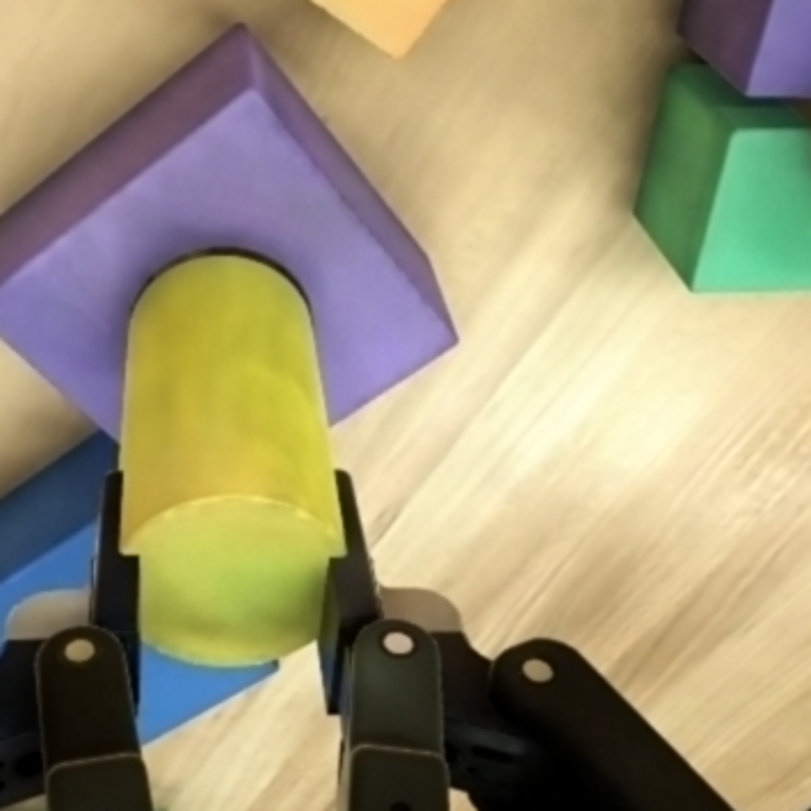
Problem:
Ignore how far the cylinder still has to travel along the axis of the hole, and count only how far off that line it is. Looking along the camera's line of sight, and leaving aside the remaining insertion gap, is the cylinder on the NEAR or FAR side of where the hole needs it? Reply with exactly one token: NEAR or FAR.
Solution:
NEAR
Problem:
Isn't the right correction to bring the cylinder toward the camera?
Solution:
No
